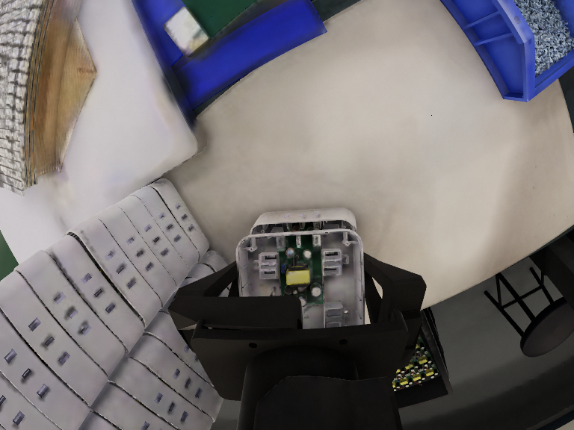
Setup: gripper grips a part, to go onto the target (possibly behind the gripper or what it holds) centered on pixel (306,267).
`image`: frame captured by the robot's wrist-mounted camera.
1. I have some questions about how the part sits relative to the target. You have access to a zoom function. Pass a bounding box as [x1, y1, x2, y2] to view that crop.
[200, 160, 420, 380]
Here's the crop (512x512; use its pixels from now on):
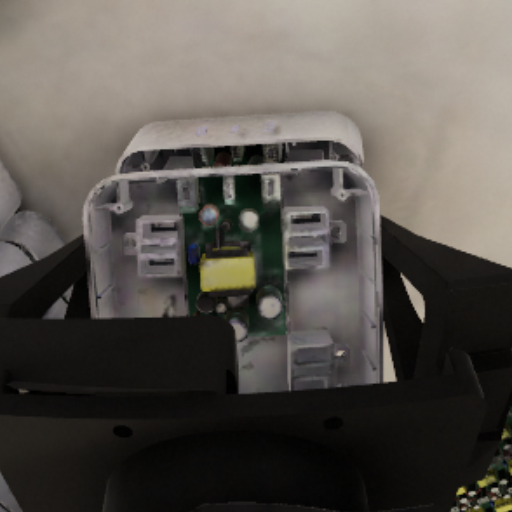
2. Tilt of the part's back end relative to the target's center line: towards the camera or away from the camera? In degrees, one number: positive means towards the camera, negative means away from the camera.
27
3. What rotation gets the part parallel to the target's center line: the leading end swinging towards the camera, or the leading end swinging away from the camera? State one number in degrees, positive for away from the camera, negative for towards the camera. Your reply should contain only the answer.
-27
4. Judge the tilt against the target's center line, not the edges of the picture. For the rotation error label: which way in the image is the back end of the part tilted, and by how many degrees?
Right, 2°
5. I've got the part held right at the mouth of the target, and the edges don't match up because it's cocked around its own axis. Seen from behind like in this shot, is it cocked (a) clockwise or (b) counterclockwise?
a
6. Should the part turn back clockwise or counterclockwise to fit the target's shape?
counterclockwise
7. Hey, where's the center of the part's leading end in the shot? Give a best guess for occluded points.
(237, 298)
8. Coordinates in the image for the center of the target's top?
(246, 250)
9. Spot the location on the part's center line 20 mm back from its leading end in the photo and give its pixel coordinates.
(236, 312)
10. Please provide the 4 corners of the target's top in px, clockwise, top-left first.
(107, 147), (364, 133), (369, 336), (154, 336)
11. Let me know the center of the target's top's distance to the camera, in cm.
25.2 cm
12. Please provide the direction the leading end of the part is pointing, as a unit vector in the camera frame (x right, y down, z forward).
[0.07, 0.03, 1.00]
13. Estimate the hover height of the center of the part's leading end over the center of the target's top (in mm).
29.9 mm
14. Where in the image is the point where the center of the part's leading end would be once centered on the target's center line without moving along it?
(235, 298)
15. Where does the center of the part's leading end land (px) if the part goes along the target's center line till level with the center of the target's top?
(248, 249)
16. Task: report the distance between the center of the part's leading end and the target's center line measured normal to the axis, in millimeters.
0.9 mm
